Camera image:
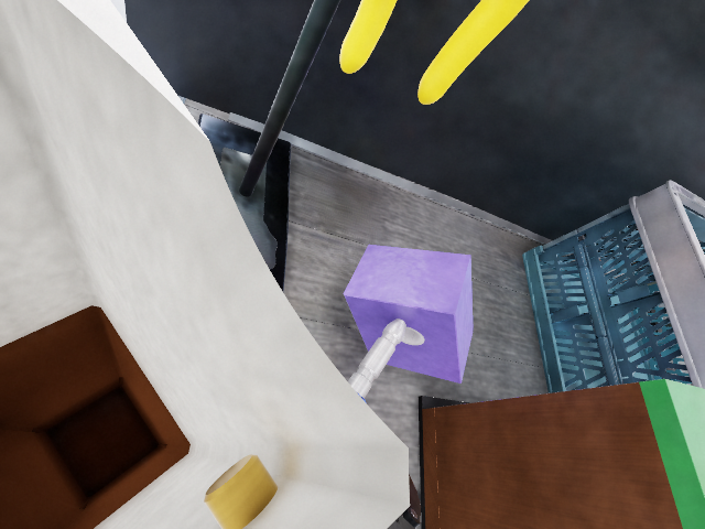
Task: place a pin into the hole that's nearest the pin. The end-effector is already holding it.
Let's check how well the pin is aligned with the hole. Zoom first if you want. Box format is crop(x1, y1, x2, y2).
crop(320, 270, 460, 410)
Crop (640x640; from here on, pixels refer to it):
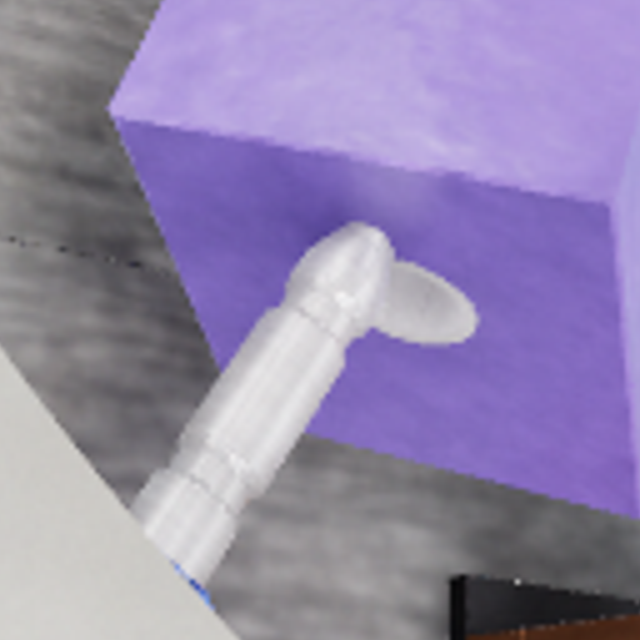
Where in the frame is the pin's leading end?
(370, 239)
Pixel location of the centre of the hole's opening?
(401, 301)
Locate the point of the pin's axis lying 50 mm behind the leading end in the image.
(166, 546)
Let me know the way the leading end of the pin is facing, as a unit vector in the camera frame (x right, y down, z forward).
[0.55, -0.63, 0.54]
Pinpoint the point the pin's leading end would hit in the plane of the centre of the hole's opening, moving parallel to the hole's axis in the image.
(375, 225)
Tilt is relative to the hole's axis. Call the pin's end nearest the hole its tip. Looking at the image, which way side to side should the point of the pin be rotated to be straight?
Left
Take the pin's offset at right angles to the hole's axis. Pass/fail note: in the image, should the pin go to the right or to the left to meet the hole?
To the right
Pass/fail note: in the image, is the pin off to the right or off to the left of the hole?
Off to the left
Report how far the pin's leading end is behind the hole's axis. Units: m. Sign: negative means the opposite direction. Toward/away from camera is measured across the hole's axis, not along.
-0.0171
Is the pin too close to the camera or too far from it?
Too close
